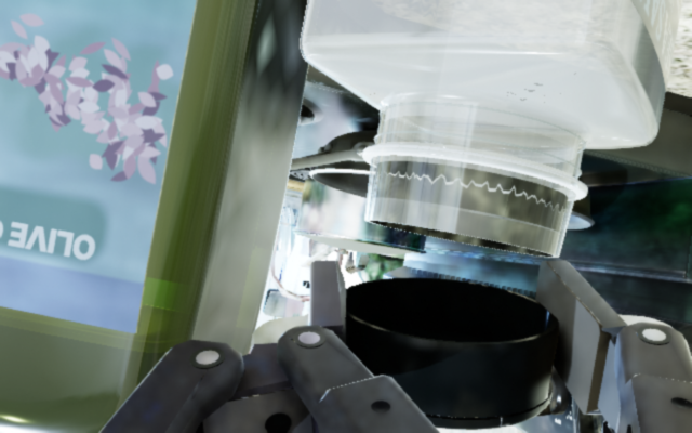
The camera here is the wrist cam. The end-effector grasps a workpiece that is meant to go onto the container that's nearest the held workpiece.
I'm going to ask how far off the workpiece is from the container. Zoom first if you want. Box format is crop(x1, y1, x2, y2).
crop(270, 73, 630, 433)
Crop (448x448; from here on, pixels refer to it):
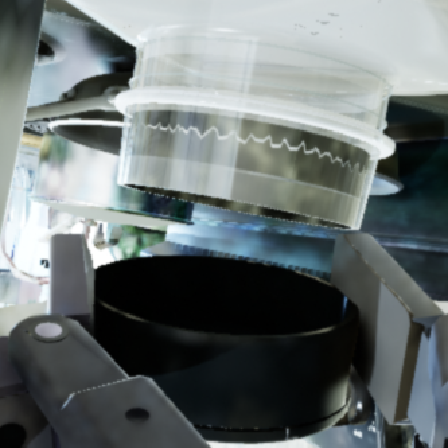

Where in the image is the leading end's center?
(217, 289)

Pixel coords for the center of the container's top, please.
(234, 208)

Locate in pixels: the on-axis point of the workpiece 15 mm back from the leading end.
(211, 360)

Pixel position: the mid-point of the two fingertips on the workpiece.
(206, 270)

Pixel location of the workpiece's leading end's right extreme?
(359, 305)

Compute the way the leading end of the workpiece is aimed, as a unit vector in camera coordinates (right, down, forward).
[0.05, -0.99, -0.16]

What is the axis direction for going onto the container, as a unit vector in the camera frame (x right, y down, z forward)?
[0.18, -0.98, 0.05]

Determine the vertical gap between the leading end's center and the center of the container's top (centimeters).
1.67 cm

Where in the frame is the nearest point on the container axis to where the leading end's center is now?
(220, 290)

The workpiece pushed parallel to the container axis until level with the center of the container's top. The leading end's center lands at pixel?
(231, 207)

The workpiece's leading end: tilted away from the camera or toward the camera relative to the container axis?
toward

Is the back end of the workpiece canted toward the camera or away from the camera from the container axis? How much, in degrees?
away, 13°

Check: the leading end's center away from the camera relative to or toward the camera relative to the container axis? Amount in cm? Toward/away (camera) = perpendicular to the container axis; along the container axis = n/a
Can't tell exactly from this view: somewhere between 1.90 cm toward and 0.50 cm away. A closer look or another angle would help.

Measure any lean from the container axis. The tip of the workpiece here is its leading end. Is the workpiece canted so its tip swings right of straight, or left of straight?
Left
